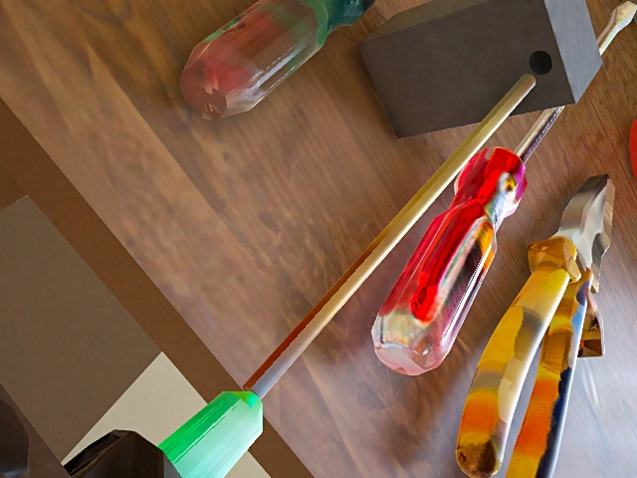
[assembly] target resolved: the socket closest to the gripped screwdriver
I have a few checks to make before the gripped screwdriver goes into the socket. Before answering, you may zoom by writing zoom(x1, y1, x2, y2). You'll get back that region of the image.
zoom(490, 20, 600, 130)
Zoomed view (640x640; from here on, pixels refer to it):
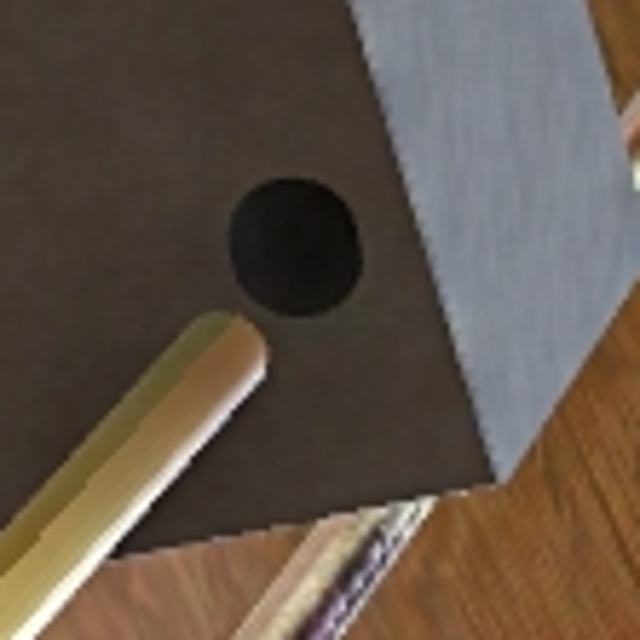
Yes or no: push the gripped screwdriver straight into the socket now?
No. Tilt the gripped screwdriver's rear end 5.9 degrees right and 2.8 degrees up in the image, pivoting on its leading end. Then slide it straight in.
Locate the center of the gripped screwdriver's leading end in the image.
(228, 348)
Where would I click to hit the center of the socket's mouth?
(294, 248)
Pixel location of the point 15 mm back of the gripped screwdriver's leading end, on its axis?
(94, 481)
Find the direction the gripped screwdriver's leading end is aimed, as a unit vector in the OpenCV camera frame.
[0.61, -0.57, 0.55]
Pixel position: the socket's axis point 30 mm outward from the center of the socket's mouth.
(94, 500)
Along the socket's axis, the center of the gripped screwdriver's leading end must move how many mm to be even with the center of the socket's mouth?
11.2 mm
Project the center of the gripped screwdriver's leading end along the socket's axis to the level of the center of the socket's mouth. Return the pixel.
(298, 259)
